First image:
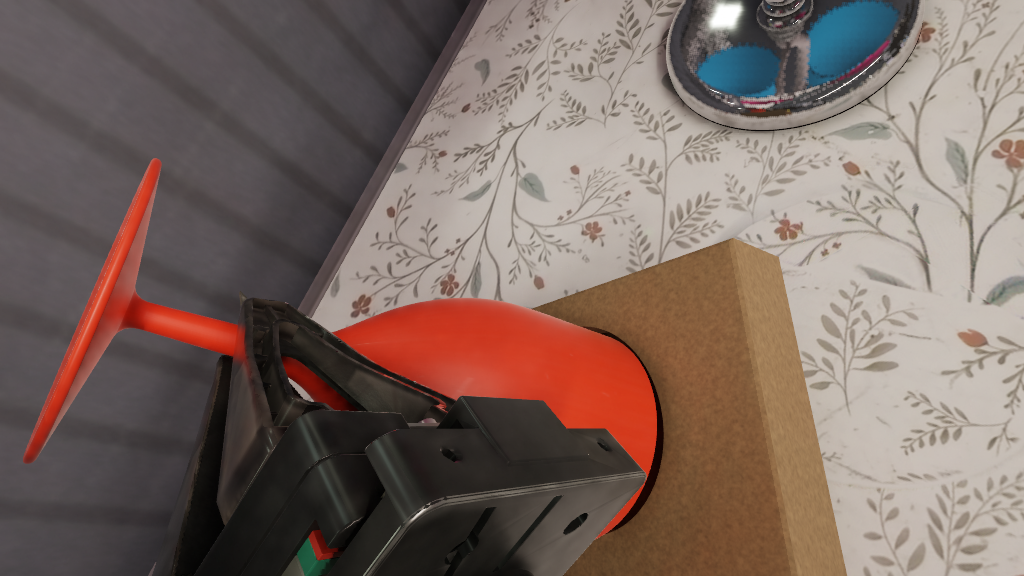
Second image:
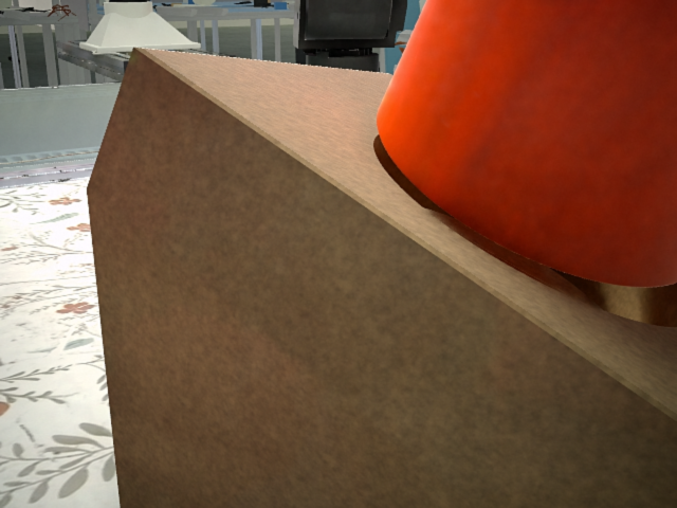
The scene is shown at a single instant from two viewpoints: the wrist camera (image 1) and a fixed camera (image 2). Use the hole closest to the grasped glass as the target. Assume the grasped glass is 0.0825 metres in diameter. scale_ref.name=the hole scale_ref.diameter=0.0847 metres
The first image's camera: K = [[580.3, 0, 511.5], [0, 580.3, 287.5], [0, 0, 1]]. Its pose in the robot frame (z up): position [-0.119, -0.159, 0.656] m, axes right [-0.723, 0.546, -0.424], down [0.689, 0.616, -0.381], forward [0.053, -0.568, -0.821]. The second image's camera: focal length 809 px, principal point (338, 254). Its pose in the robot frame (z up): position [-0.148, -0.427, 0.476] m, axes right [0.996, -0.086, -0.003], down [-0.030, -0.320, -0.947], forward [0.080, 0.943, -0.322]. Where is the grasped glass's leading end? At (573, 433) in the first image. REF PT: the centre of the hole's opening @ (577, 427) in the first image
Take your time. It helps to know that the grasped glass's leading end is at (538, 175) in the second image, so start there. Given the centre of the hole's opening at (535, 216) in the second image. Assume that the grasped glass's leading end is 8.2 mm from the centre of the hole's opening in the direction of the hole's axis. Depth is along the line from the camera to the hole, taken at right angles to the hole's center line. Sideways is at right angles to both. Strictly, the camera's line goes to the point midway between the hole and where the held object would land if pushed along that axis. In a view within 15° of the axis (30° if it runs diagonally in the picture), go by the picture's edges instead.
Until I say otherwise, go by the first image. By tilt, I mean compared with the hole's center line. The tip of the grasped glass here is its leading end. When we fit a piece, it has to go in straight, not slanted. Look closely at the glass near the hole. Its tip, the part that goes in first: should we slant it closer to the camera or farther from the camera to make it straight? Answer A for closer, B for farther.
B

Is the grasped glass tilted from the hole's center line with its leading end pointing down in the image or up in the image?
Down

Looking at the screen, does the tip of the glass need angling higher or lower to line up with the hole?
Higher

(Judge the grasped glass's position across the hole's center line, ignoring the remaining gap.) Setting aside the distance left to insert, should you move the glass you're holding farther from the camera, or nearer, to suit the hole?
Farther

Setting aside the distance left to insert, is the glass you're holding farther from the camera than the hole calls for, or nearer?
Nearer

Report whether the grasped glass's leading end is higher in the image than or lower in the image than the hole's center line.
Lower

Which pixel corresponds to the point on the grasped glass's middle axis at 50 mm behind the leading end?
(474, 407)

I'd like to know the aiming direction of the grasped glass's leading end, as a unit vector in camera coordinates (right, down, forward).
[0.76, 0.33, 0.56]

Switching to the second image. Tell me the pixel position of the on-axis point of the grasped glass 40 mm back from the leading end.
(623, 18)

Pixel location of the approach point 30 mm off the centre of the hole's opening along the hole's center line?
(602, 103)

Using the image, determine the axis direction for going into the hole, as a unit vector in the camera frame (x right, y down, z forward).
[-0.41, 0.83, 0.39]

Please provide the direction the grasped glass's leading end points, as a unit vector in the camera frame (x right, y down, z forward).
[-0.32, 0.78, 0.55]

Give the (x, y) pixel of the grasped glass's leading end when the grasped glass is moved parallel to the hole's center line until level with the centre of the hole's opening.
(521, 204)

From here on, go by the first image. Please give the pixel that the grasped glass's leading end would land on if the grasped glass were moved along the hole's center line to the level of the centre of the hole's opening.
(587, 433)
